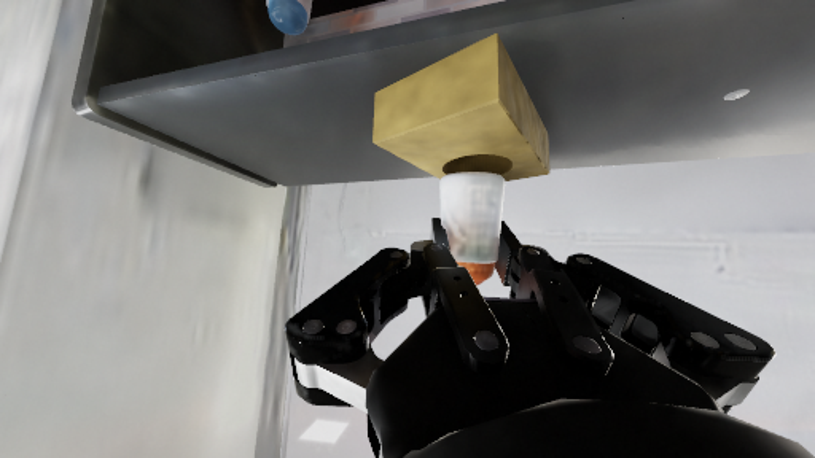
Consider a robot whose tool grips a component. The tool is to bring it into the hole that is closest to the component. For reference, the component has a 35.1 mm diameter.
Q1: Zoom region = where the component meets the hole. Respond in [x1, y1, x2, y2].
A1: [410, 80, 620, 290]
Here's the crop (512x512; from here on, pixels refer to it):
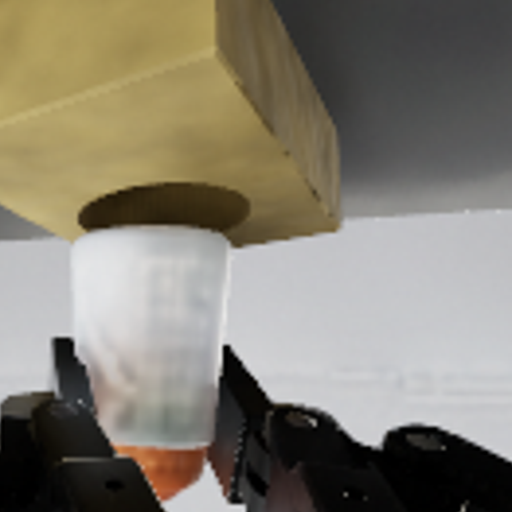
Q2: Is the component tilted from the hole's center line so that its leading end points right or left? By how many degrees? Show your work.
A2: Leading end at (150, 238)
50 mm back along its center line: (142, 457)
If it were straight, that would be at (152, 459)
The difference has a component of 10.5 px left
At about 4.63 px/mm, that's 10.5 / 4.63 = 2.3 mm
Its tail end leans asin(2.3 / 50) = 3° that way, so its leading end points right
=> 3° right
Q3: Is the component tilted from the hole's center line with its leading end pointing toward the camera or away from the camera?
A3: toward
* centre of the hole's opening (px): (161, 216)
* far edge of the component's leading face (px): (151, 251)
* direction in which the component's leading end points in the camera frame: [0.04, -1.00, 0.00]
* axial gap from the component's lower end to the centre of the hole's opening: 2.8 mm
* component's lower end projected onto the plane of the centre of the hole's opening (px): (150, 226)
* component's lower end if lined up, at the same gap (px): (162, 229)
